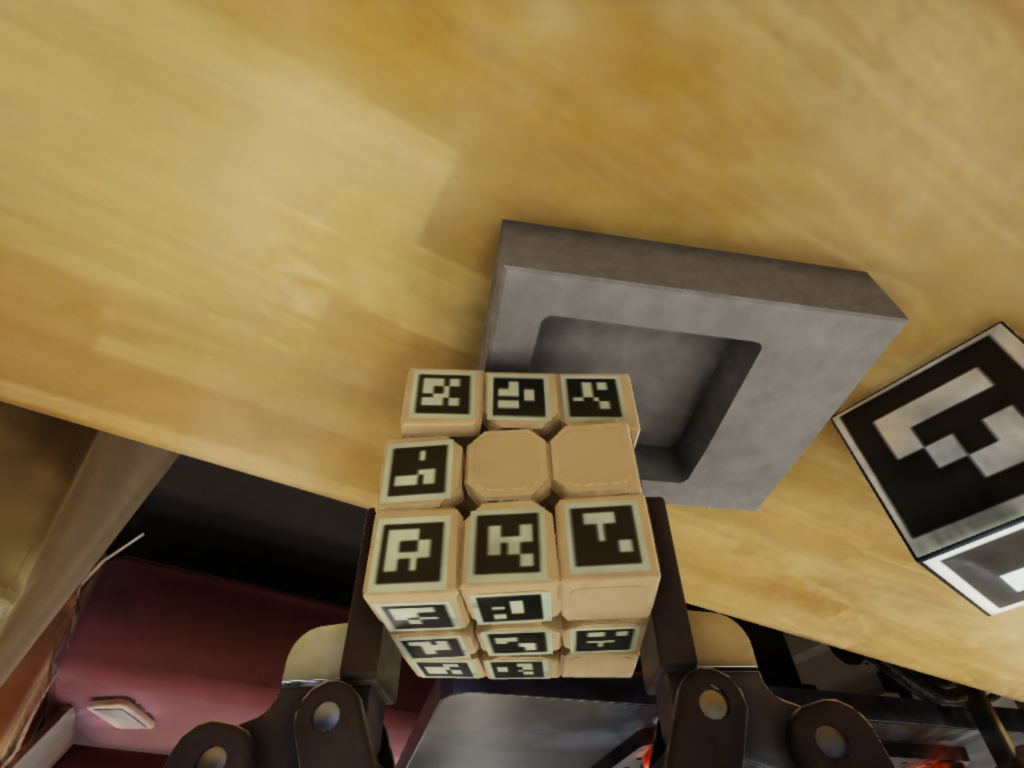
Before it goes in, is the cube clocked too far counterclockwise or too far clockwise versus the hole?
counterclockwise

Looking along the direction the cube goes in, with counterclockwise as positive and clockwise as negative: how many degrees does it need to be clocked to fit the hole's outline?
-7°

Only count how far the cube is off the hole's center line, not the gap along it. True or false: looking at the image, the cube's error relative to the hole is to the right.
False

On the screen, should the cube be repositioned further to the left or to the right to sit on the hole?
It should be repositioned further to the right.

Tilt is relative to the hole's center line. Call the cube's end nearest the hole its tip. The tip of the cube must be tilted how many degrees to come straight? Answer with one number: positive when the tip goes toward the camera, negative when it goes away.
-4°
